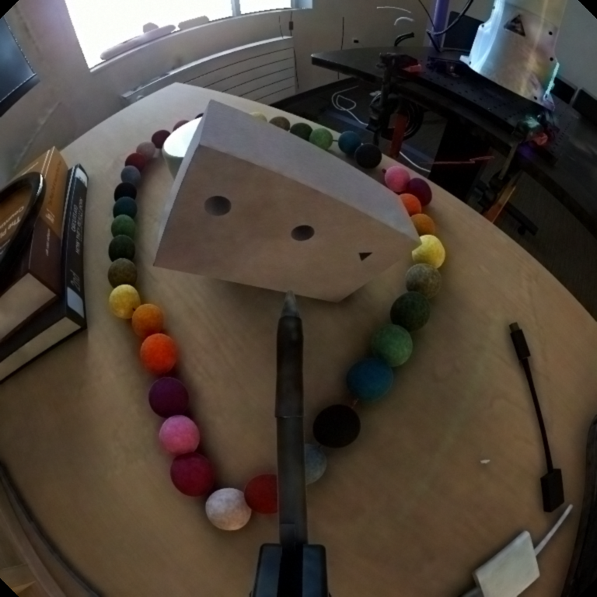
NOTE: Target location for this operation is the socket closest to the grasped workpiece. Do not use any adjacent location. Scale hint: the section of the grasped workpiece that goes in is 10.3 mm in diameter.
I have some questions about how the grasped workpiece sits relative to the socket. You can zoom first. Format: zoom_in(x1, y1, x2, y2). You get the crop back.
zoom_in(210, 220, 410, 420)
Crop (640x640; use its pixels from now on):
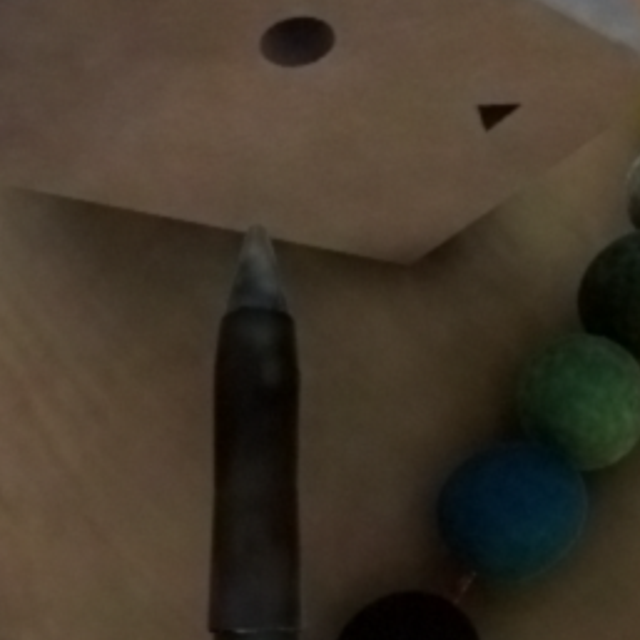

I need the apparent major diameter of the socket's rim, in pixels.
76

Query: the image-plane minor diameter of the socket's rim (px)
48

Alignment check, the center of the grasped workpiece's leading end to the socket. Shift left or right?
Right

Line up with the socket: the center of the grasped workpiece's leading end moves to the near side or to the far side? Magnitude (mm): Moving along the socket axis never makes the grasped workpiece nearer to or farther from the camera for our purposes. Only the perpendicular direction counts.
1.0 mm to the far side

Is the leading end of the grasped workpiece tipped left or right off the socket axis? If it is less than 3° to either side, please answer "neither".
Right

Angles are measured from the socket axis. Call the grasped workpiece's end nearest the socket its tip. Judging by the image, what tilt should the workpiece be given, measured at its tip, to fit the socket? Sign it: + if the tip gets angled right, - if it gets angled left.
-7°

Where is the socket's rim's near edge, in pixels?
(294,17)

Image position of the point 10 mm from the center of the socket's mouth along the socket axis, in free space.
(307,96)

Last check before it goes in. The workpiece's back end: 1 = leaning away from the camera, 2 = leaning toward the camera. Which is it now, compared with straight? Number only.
2

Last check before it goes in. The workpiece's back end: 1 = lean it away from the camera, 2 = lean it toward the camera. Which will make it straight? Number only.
1

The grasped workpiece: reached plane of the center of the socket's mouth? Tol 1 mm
No

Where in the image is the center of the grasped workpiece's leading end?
(257,228)

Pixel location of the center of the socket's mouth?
(297,42)

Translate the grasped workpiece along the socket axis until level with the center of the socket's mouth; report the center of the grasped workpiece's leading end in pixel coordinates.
(232,49)

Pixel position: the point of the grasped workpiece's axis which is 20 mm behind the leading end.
(258,376)

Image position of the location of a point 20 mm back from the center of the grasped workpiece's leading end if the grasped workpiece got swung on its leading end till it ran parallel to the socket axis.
(278,375)
